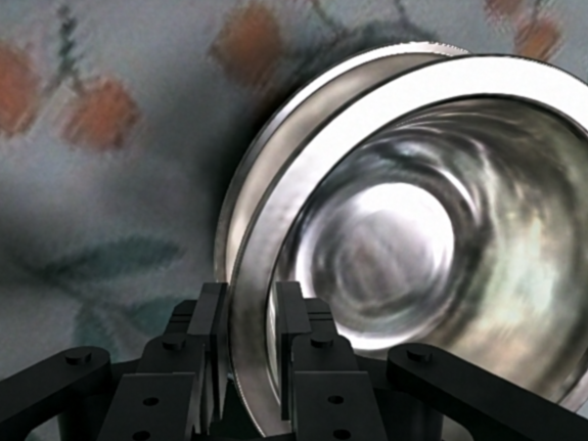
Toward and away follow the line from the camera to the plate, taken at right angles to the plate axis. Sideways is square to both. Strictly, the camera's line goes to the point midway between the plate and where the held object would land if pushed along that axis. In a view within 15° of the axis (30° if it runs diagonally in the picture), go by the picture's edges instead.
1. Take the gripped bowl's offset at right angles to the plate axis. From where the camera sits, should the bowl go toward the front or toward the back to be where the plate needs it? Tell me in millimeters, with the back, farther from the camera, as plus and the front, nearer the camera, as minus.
+7.7 mm
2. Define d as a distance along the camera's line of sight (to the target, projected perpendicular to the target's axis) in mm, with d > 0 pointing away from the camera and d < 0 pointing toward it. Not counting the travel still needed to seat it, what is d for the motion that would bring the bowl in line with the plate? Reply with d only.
7.7
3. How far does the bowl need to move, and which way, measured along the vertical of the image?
6.8 mm toward the top
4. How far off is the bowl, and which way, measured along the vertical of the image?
6.8 mm toward the bottom
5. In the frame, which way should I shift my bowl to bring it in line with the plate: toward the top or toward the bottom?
top
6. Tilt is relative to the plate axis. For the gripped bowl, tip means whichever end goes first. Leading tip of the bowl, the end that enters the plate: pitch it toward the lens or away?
Toward the lens
